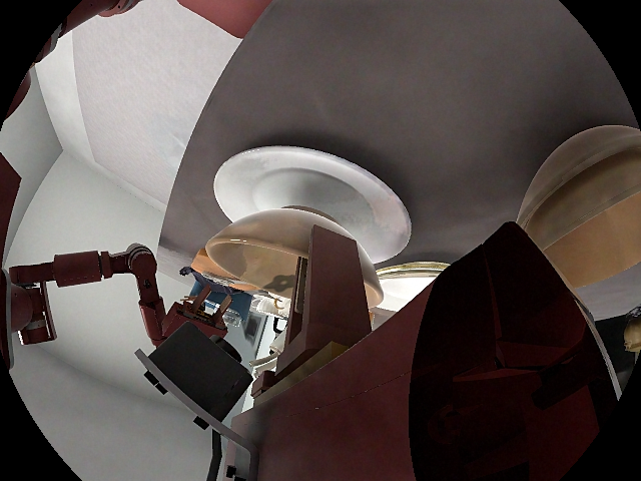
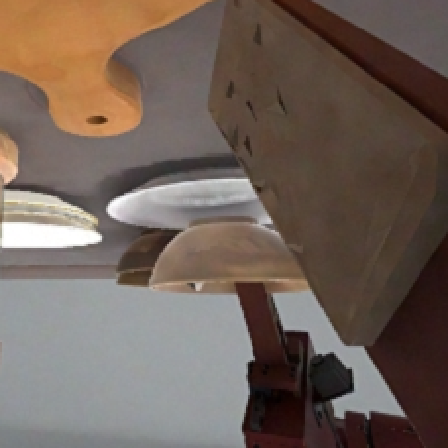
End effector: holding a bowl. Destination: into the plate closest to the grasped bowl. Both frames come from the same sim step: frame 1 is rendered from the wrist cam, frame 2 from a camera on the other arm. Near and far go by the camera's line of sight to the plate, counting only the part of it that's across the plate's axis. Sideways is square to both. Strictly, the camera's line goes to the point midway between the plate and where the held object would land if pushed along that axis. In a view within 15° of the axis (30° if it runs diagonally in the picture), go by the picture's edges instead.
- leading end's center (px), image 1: (308, 227)
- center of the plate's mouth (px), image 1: (306, 225)
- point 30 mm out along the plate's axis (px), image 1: (297, 256)
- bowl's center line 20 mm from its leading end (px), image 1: (301, 249)
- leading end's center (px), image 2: (222, 223)
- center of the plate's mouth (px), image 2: (213, 209)
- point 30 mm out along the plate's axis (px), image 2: (220, 248)
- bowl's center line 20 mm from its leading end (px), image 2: (227, 248)
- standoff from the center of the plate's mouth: 8.5 mm
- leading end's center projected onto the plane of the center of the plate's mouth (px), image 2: (220, 212)
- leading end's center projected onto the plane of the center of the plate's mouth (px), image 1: (311, 218)

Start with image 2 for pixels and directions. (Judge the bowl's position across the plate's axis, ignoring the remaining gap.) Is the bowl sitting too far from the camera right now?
Yes

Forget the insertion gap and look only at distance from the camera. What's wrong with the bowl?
Too far from the camera.

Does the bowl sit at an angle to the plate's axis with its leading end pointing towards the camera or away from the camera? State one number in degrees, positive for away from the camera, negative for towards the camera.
0

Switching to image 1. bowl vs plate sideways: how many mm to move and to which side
1.6 mm, left

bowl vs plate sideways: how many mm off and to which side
1.6 mm, right
